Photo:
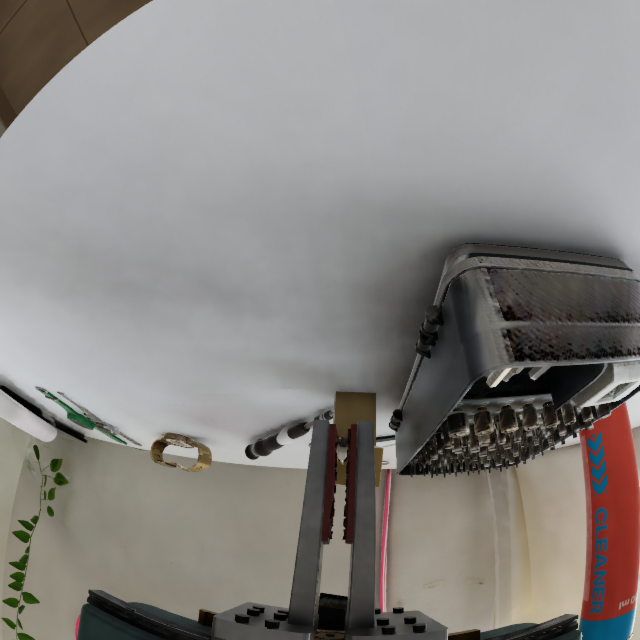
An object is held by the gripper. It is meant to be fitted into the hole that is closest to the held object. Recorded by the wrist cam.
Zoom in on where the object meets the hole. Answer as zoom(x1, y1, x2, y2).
zoom(290, 430, 390, 530)
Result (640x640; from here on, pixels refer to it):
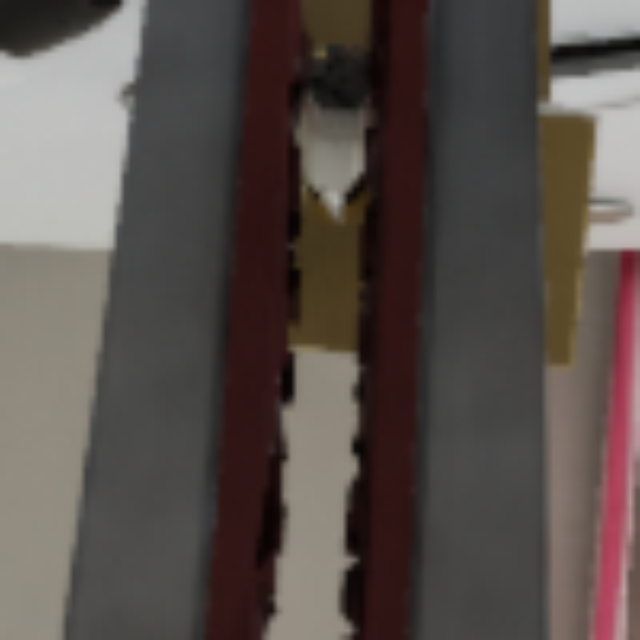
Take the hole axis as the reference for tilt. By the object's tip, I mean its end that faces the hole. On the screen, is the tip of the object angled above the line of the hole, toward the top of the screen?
No
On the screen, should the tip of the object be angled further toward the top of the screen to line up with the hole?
Yes
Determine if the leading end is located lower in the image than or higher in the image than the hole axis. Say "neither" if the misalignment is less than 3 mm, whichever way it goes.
neither
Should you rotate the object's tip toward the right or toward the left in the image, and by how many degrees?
Toward the right, 1.8°
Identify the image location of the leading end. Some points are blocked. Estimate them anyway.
(327, 200)
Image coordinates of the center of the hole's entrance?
(337, 189)
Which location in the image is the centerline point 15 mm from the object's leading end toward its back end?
(334, 134)
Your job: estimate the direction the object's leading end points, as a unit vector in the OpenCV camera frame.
[0.03, 0.67, 0.74]
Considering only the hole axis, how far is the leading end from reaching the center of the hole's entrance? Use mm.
Can't tell exactly from nearly end-on: about 5 to 21 mm. A side view would help.
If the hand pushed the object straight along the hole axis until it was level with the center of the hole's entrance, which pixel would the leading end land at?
(328, 184)
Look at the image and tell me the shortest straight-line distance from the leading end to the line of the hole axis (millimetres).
0.8
